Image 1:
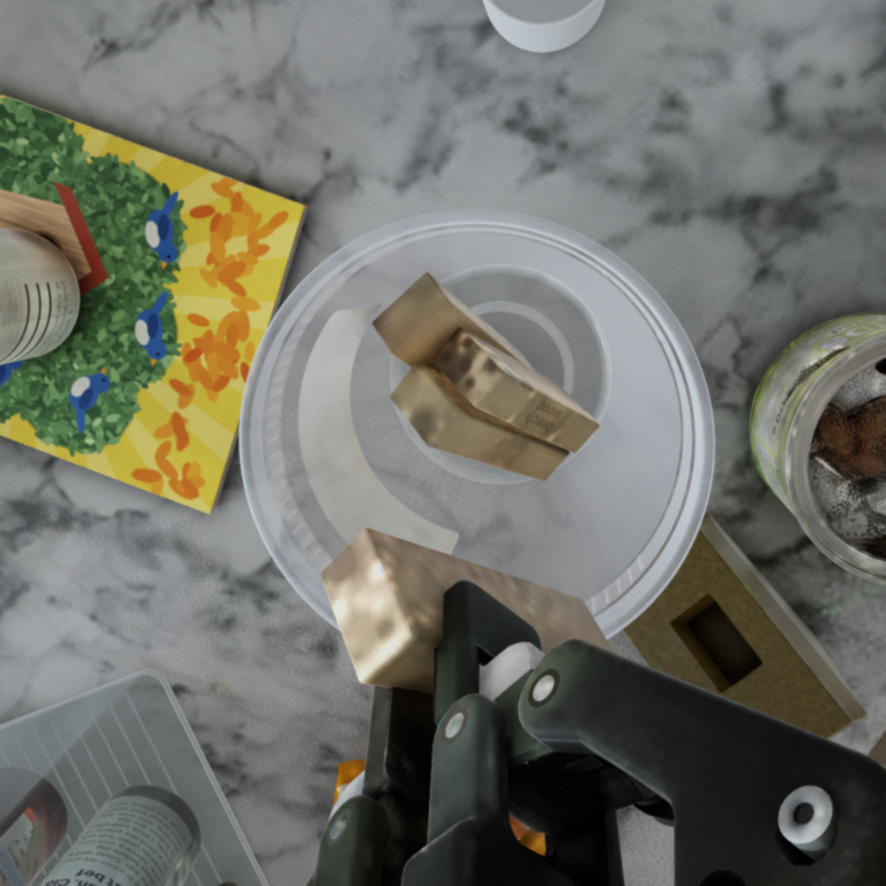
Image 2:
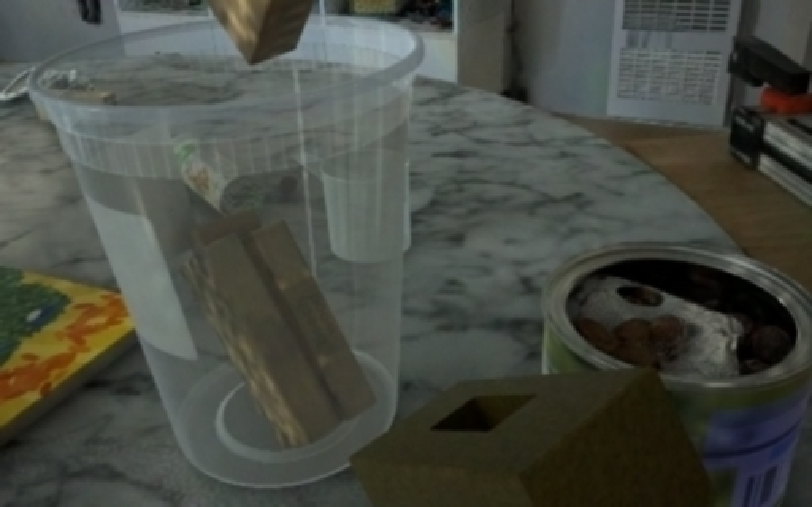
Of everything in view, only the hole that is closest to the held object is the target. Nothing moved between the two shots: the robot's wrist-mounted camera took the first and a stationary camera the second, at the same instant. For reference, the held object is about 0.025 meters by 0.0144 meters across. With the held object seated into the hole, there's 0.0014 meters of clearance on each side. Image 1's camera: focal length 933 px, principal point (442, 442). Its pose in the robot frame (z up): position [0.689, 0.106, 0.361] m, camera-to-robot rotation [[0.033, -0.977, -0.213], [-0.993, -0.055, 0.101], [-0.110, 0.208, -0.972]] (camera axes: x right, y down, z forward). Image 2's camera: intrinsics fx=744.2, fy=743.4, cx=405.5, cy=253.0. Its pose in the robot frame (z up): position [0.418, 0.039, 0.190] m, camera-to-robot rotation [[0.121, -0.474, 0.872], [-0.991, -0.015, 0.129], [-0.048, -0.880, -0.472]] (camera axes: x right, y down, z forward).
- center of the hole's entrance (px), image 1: (714, 642)
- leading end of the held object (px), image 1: (585, 657)
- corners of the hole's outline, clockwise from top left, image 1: (669, 623), (708, 592), (763, 663), (721, 694)
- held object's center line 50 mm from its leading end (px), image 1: (447, 623)
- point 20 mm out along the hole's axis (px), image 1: (696, 643)
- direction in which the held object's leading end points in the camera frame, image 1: [0.65, 0.30, 0.70]
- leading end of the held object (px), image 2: (284, 27)
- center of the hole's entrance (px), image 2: (481, 412)
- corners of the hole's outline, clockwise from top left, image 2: (427, 430), (474, 396), (539, 393), (488, 431)
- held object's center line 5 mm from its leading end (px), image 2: (273, 11)
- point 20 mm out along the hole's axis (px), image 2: (445, 341)
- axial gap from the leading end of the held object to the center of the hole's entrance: 105 mm
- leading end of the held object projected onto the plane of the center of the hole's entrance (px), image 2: (480, 415)
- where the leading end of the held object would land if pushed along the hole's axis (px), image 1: (714, 650)
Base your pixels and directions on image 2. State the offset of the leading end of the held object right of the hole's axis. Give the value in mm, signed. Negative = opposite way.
0
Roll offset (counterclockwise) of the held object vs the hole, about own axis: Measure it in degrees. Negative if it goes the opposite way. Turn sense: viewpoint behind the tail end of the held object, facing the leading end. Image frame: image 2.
0.2
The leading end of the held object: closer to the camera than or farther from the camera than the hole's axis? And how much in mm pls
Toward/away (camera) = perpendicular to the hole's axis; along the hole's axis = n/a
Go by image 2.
closer, 2 mm
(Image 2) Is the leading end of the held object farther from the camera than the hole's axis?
no
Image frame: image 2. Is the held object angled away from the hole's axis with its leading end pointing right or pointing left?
right
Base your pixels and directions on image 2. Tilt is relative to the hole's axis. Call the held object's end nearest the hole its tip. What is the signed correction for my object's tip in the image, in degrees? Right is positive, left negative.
-7.9°
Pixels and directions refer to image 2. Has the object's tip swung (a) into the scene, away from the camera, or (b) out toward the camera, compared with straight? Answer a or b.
b
